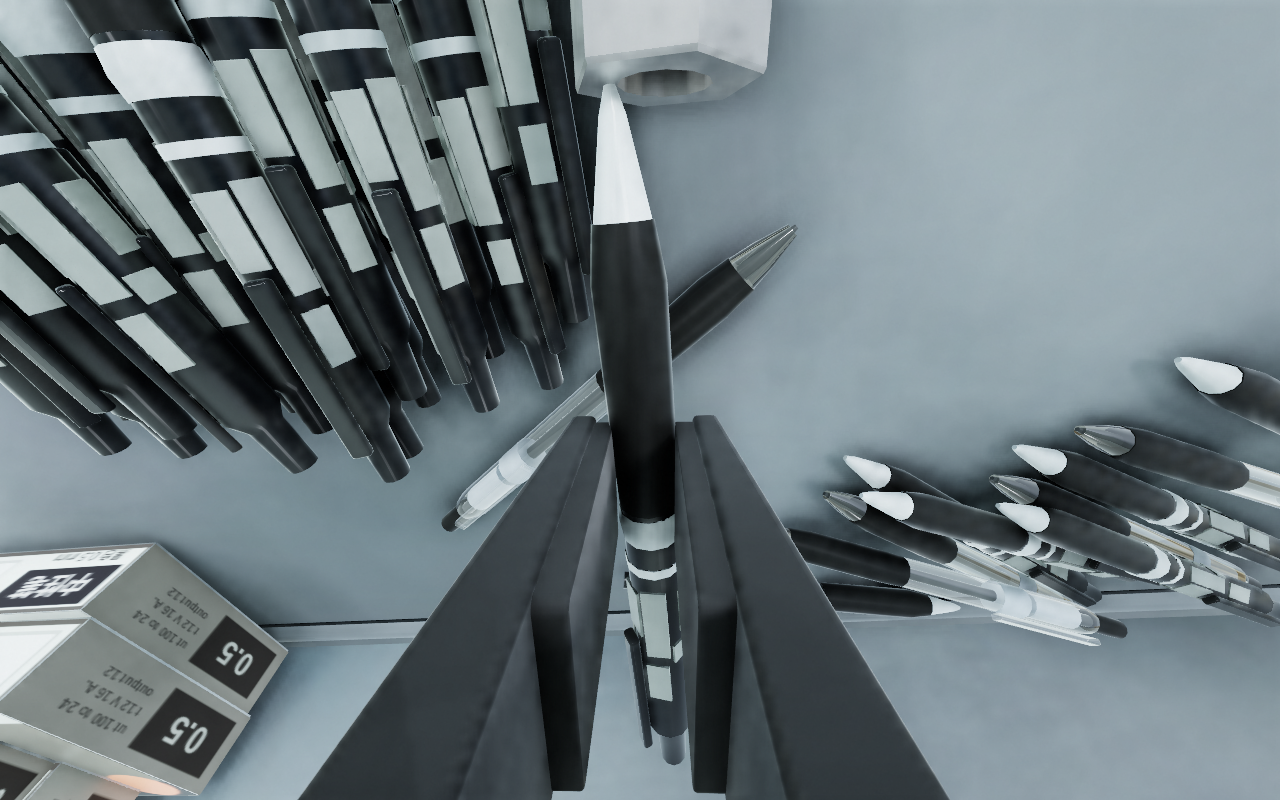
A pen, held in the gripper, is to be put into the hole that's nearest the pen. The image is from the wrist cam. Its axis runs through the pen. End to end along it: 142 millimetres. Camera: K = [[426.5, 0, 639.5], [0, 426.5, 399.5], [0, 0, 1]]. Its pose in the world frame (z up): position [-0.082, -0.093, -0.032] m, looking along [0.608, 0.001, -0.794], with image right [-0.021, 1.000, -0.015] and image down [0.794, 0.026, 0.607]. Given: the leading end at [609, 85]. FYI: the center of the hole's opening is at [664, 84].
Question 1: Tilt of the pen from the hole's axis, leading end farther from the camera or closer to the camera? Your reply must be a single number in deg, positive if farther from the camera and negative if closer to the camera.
-1.7
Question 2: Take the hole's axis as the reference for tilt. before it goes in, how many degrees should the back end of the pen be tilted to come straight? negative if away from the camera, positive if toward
+1.7°
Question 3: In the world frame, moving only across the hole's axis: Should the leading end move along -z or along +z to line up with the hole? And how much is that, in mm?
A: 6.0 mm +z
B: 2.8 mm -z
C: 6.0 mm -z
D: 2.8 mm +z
B
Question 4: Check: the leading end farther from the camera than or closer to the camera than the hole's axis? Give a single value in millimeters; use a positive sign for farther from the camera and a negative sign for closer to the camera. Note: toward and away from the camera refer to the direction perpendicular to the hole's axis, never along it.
-2.7
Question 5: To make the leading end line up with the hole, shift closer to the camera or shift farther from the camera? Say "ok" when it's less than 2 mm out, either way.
farther
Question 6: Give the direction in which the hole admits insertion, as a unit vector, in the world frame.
[-0.97, -0.04, -0.24]
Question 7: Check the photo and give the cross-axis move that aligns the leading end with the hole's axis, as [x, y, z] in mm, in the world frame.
[0.4, 6.7, -2.8]
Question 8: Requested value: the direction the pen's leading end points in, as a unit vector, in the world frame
[-0.97, -0.11, -0.21]
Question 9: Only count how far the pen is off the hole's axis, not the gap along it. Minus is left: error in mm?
-6.7 mm
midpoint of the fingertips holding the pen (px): [645, 479]
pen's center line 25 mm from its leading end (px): [629, 296]
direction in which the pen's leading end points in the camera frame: [-0.09, -0.90, -0.42]
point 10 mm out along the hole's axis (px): [664, 175]
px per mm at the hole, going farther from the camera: 2.3
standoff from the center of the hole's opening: 0.6 mm
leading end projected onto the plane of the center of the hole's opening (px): [609, 78]
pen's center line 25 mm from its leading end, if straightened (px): [617, 298]
